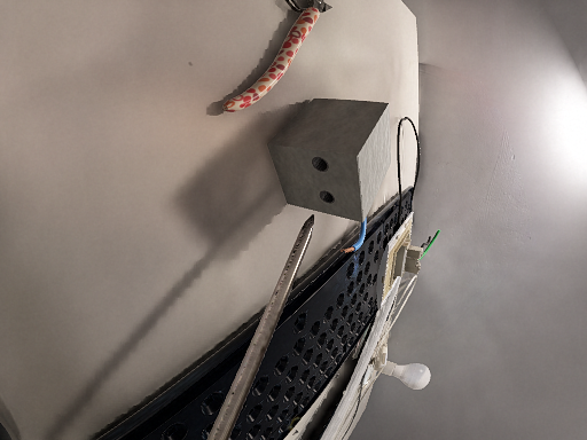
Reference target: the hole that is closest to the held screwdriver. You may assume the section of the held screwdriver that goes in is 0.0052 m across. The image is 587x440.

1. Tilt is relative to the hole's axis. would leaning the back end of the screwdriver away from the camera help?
yes
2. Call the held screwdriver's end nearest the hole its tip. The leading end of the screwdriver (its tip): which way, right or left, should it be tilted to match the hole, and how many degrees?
Right, 8°
